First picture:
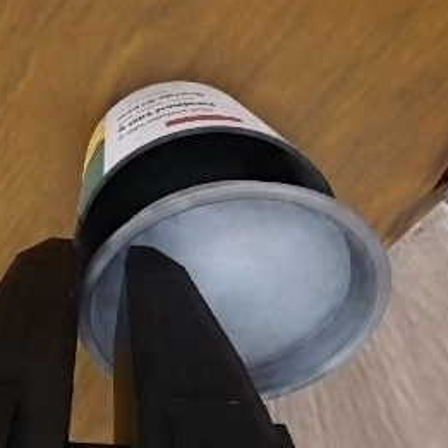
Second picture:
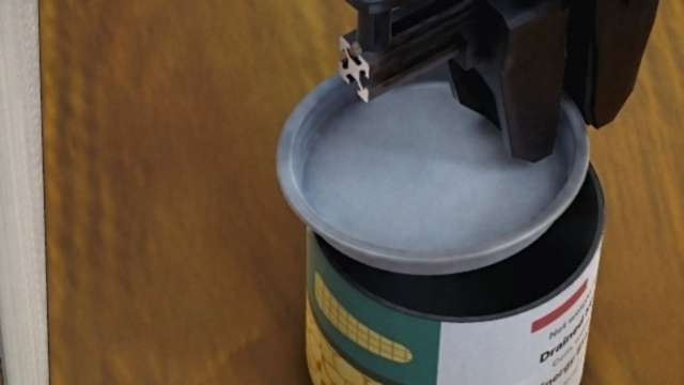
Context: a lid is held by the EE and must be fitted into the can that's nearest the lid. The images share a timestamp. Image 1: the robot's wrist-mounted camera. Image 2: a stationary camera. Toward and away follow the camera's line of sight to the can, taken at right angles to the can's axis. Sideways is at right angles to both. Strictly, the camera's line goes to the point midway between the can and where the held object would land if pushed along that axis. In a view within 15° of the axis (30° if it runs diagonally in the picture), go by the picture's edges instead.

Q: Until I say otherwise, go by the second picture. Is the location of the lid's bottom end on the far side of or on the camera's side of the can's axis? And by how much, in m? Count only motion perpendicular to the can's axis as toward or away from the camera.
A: far side, 0.002 m

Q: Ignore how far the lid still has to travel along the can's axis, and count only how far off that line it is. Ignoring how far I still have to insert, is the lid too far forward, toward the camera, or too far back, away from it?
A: It's too far back.

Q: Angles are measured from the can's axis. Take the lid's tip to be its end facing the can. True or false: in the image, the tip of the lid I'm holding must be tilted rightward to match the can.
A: False

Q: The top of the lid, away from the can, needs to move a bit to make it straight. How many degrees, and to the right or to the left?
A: 5° to the right

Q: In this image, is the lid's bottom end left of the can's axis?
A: yes

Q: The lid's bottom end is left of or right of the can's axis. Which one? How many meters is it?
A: left, 0.005 m

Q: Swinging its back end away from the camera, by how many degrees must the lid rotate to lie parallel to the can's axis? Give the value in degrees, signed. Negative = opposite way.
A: -5
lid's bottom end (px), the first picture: (221, 287)
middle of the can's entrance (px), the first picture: (206, 254)
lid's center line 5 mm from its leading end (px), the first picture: (226, 304)
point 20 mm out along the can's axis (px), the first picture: (228, 311)
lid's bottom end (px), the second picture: (434, 176)
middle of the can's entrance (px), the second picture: (456, 203)
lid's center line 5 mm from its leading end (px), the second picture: (432, 160)
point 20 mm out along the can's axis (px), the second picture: (460, 142)
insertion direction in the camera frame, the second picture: [-0.01, 0.64, 0.77]
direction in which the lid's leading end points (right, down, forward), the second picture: [0.07, 0.71, 0.70]
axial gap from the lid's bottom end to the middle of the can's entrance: 0.006 m
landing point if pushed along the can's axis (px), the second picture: (432, 196)
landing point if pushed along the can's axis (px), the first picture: (214, 270)
